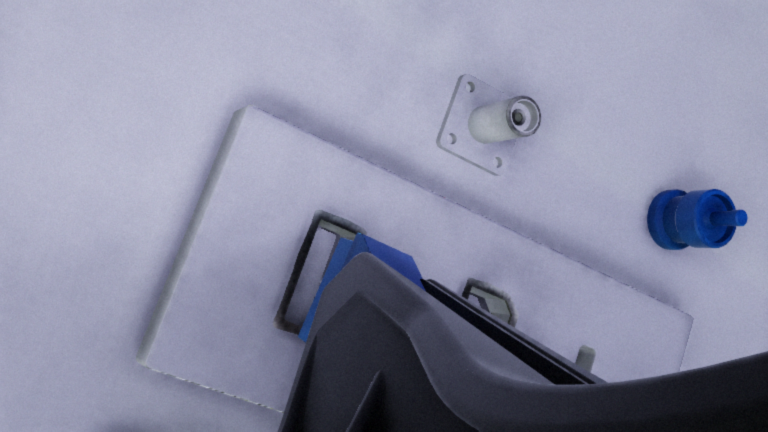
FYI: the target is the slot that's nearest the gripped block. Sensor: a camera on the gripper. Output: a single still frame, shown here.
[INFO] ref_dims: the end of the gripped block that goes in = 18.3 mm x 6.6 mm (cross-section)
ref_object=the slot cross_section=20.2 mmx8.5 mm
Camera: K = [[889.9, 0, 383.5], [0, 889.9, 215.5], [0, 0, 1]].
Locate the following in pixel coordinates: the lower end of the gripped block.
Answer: (336,293)
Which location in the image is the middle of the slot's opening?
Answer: (321,276)
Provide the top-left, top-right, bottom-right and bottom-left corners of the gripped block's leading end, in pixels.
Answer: (340,236), (373,251), (331,350), (297,336)
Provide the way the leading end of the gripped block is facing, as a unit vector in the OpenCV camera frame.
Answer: [-0.38, -0.09, 0.92]
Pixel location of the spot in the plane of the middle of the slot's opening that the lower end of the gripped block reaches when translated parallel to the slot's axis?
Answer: (303,289)
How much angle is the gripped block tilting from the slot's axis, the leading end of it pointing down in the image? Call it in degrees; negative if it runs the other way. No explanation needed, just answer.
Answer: -7
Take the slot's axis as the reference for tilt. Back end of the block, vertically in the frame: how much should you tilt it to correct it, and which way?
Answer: 7°, up
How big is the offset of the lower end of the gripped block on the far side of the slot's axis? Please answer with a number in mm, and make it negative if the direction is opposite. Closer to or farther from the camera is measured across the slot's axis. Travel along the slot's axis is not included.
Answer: -3
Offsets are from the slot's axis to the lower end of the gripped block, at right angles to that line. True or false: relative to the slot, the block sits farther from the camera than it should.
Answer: False
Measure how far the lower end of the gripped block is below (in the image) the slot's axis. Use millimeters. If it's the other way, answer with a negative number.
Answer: 3
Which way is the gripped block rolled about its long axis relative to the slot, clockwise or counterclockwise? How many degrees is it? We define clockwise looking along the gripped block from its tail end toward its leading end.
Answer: clockwise, 1°
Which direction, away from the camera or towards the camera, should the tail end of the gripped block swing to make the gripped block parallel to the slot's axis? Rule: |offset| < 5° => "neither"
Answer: neither
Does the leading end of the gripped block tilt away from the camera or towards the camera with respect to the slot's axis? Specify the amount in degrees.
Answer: away, 3°
